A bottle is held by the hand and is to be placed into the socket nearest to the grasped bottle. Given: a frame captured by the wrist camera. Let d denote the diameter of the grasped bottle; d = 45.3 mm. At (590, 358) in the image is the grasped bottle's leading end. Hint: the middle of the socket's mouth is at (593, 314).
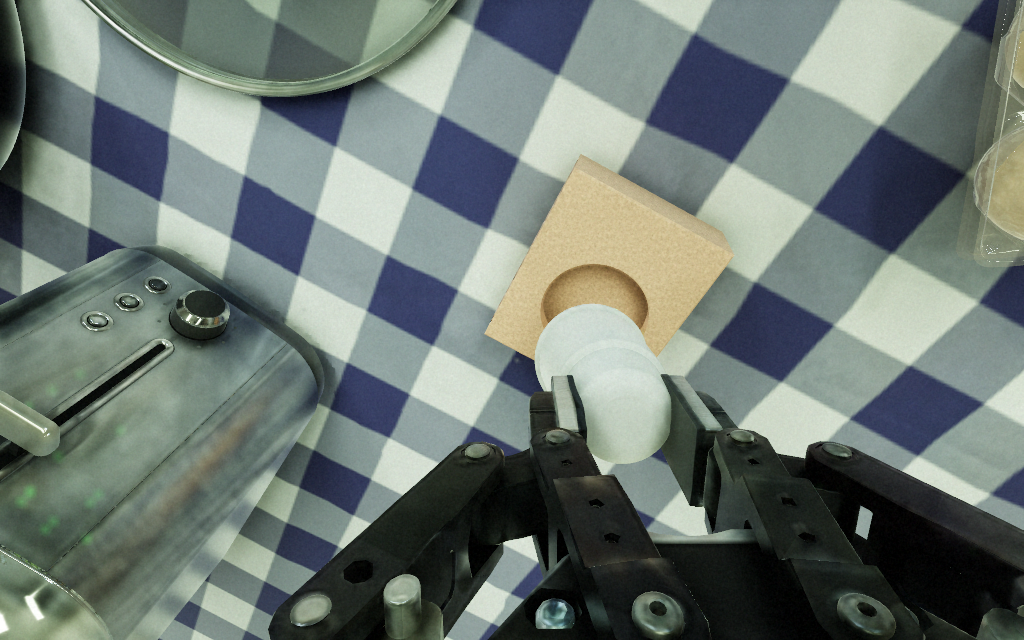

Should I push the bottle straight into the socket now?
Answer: No. Swing the bottle's rear end 9.4° left and 17.2° away from the camera, pivoting on its leading end. Move the bottle 2.0 mm toward the camera. Then push it straight in.
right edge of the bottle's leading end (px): (645, 363)
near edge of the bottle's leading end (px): (594, 303)
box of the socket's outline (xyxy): [540, 264, 648, 361]
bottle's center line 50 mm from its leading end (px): (612, 397)
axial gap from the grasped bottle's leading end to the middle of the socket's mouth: 37.3 mm
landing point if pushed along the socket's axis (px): (595, 318)
